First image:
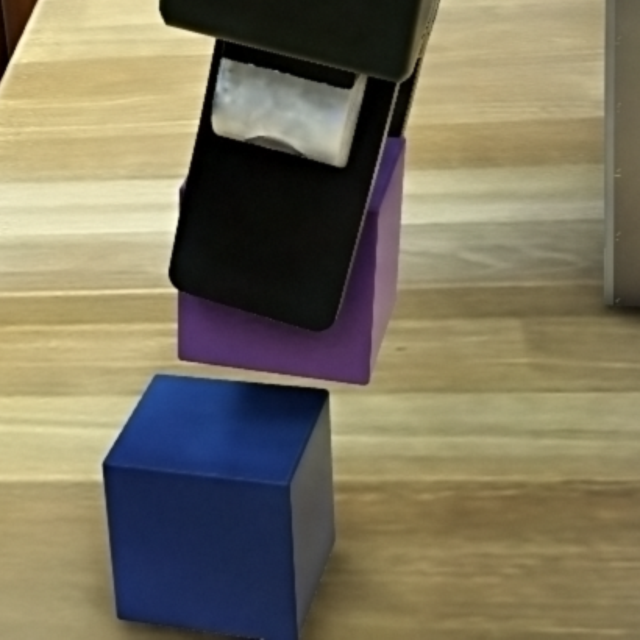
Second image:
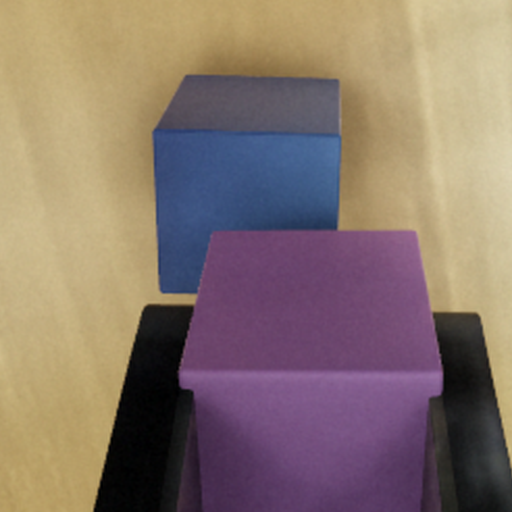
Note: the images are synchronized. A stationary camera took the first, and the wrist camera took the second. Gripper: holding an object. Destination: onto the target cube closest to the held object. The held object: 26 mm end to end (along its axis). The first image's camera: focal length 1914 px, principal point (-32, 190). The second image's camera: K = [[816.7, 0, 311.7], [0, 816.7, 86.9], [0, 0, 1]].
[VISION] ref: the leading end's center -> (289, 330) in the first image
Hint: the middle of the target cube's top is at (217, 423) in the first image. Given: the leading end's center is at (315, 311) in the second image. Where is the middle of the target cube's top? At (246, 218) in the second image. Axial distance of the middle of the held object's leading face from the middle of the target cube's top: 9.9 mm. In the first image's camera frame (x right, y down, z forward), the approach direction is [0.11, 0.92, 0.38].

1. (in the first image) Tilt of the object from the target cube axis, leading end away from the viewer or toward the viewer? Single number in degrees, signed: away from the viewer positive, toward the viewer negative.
1

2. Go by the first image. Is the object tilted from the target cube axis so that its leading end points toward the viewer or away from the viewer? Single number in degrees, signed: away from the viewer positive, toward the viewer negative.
1

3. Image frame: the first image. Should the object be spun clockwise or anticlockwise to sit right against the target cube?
clockwise

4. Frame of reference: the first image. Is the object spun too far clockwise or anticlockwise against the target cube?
anticlockwise

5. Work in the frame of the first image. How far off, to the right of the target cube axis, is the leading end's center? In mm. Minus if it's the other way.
10.4

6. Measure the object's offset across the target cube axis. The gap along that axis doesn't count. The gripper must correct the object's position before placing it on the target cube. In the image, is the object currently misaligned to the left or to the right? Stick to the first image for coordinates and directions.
To the right

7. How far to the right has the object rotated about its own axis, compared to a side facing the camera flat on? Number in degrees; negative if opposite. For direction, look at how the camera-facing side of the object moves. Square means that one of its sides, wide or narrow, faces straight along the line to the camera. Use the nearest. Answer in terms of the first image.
-10

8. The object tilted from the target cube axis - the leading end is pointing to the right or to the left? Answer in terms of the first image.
left

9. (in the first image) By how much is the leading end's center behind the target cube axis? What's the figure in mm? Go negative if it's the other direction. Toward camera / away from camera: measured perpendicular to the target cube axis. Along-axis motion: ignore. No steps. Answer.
7.5

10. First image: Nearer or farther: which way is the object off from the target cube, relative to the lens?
Farther

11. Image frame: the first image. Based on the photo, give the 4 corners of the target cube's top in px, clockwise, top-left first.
(154, 371), (331, 386), (289, 483), (98, 462)

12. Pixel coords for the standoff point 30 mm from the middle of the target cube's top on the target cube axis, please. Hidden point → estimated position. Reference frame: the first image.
(204, 224)

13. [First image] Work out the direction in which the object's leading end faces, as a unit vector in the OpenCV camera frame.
[0.04, 0.91, 0.40]

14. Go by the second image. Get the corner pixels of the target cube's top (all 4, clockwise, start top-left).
(150, 128), (343, 134), (336, 302), (157, 295)

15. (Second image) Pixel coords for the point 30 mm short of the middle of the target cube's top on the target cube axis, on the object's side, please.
(217, 353)

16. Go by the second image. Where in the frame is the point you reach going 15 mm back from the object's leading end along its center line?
(313, 396)

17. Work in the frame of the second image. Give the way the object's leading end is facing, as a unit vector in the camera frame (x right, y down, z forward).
[0.02, -0.38, 0.92]

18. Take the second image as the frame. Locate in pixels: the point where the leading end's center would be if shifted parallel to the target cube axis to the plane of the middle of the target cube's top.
(317, 271)

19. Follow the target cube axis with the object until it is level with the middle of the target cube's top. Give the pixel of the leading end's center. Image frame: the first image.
(292, 393)

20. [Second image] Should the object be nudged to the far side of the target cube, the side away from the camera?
No

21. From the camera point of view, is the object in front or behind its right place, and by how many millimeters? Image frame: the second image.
Behind, 7.1 mm
